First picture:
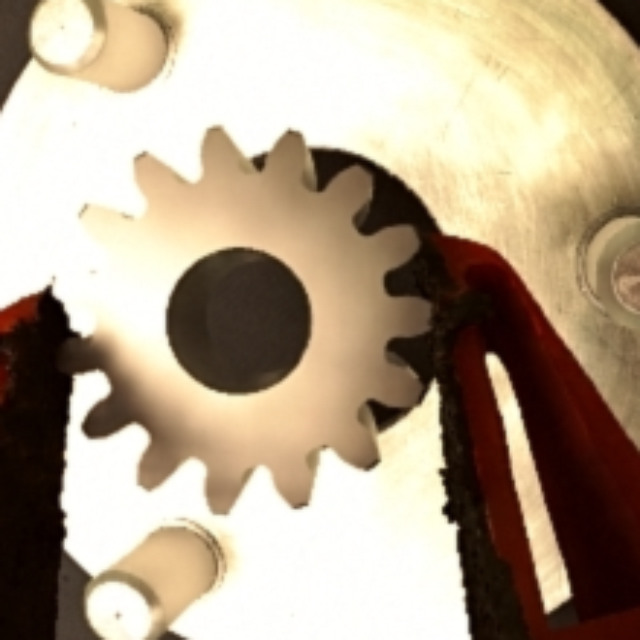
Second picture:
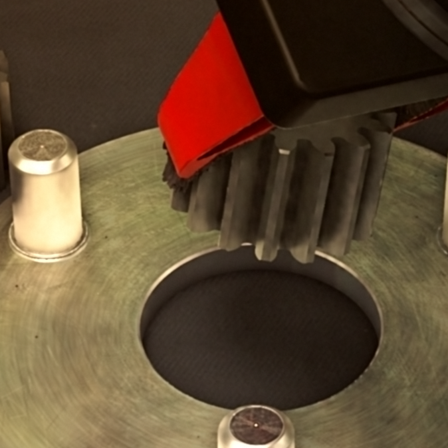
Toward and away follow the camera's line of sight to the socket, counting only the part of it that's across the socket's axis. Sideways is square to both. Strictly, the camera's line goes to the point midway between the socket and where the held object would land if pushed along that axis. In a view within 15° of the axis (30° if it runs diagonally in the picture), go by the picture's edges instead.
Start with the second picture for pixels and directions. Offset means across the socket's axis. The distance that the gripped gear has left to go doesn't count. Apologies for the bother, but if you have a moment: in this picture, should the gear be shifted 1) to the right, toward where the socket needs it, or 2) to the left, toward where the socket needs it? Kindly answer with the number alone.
2
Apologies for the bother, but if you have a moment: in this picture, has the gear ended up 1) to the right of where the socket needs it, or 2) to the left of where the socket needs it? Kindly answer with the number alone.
1
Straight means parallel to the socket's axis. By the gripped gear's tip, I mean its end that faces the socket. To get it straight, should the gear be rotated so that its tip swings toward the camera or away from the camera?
Away from the camera
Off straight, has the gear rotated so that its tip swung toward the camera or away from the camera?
Toward the camera
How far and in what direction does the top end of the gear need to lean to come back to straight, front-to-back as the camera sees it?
9.7° toward the camera
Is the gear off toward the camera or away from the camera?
away from the camera
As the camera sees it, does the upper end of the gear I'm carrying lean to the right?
Yes
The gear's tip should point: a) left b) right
b
